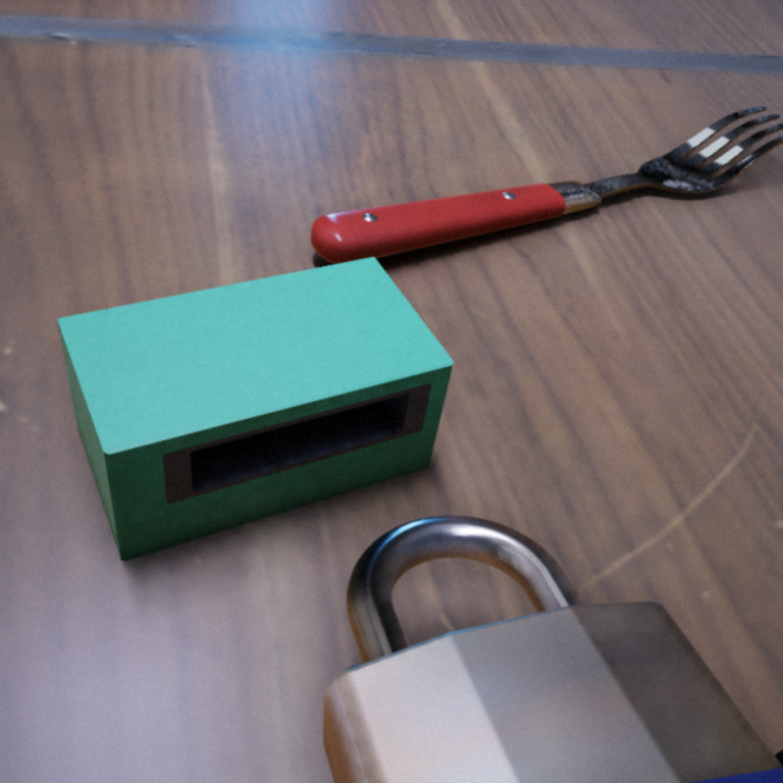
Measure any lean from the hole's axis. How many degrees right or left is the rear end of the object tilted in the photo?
4° left.
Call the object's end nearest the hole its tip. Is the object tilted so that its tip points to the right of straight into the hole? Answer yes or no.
yes
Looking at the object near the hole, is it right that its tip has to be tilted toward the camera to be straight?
Yes
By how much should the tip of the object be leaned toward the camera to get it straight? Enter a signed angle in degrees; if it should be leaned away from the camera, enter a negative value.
14°
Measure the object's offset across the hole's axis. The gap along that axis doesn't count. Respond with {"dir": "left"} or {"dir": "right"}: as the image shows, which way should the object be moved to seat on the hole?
{"dir": "left"}
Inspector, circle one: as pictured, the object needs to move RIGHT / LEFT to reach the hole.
Left
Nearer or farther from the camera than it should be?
nearer
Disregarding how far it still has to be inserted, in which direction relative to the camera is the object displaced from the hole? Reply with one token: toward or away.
toward
